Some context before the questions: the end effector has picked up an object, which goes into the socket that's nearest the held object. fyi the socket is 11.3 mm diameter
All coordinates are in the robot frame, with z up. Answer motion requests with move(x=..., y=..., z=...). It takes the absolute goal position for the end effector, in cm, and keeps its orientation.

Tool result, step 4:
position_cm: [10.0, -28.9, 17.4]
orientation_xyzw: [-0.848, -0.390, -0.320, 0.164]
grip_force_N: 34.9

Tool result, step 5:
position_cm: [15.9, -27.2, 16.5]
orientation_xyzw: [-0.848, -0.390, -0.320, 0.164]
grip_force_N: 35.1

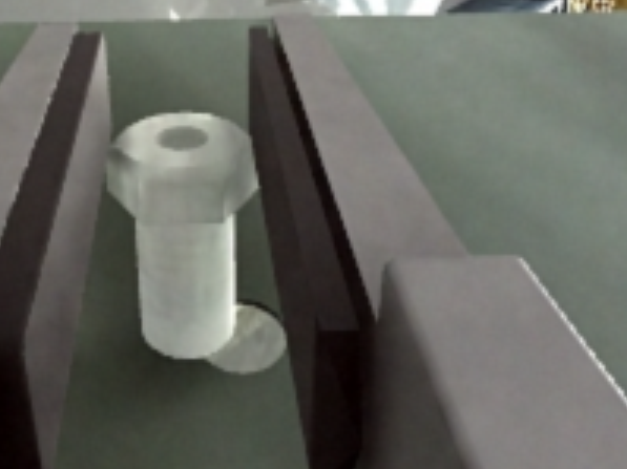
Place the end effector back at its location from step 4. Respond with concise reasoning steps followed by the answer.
Now at [15.9, -27.2, 16.5]
Move by [-5.9, -1.7, 0.9]
x: 15.9 - 5.9 = 10.0
y: -27.2 - 1.7 = -28.9
z: 16.5 + 0.9 = 17.4
Answer: move(x=10.0, y=-28.9, z=17.4)
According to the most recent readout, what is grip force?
35.1 N
